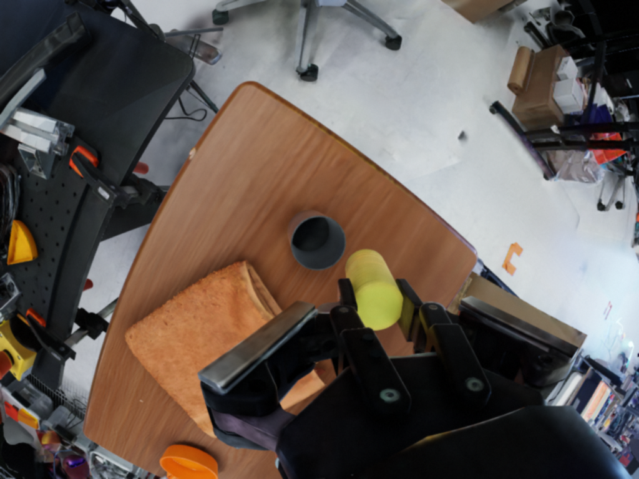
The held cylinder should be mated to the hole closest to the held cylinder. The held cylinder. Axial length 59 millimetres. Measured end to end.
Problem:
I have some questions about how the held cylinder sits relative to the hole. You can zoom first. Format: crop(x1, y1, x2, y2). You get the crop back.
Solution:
crop(260, 160, 460, 360)
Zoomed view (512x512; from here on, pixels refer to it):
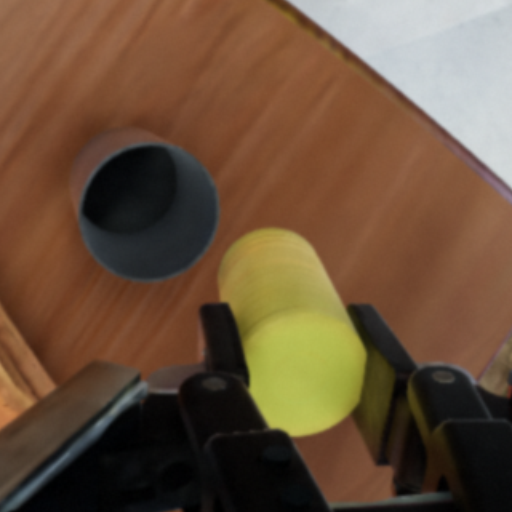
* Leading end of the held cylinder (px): [269, 277]
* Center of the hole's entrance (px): [150, 213]
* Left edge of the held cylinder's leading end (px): [217, 276]
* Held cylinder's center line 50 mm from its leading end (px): [295, 358]
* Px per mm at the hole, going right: 3.2
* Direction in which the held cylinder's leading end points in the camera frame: [0.04, -0.26, 0.96]
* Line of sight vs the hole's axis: 15°
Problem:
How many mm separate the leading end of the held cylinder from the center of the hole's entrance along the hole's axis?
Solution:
Unclear from nearly end-on: about 12 to 36 mm. A look from the side would help.
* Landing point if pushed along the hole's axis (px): [244, 254]
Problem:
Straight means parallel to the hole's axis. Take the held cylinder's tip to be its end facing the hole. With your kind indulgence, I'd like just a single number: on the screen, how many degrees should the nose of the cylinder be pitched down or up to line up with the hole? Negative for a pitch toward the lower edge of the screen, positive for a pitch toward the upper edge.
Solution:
-5°
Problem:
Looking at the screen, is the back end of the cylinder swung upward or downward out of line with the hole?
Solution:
downward
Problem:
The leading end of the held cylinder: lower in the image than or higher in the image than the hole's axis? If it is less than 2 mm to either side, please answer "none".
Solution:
Lower
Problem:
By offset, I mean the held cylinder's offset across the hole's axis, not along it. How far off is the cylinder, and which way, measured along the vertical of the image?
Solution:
14.2 mm toward the bottom
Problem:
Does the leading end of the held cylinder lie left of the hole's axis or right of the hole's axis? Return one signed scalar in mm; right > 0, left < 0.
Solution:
30.1
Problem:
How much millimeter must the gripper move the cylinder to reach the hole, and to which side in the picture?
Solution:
30.1 mm to the left
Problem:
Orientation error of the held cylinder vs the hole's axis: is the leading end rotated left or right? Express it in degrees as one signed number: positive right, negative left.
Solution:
11
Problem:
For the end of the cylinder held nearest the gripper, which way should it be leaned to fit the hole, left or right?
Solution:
right
